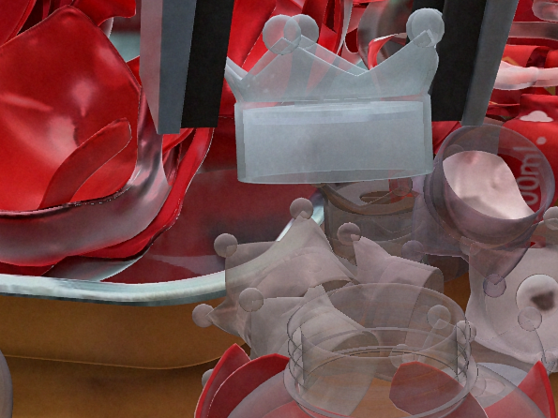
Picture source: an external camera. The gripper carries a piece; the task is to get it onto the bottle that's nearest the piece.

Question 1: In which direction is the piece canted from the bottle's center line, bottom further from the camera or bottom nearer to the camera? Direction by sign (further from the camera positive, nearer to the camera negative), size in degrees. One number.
-20
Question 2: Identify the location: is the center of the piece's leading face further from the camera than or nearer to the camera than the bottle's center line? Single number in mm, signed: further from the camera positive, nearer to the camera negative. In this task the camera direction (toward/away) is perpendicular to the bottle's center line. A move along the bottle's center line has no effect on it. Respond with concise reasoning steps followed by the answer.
Bottom at (335, 176), bottle at (376, 319)
Gap along the axis ≈ 35.5 mm
Pushed straight on, it lands at (343, 336)
Its miss has a component of 15.9 px nearer to the camera
Scale that way ≈ 2.21 px/mm
Offset = 15.9 / 2.21 = 7.2 mm
Answer: -7.2
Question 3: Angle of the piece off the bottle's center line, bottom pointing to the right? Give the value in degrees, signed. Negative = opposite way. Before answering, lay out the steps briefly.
Bottom at (335, 176)
30 mm back along its center line: (328, 24)
If it were straight, that would be at (329, 33)
The difference has a component of 0.1 px to the left
At about 5.15 px/mm, that's 0.1 / 5.15 = 0.0 mm
Its top leans asin(0.0 / 30) = 0° that way
Answer: 0
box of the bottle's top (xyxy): [287, 281, 465, 360]
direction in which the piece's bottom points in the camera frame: [0.04, 0.99, 0.09]
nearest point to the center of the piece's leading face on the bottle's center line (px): (370, 160)
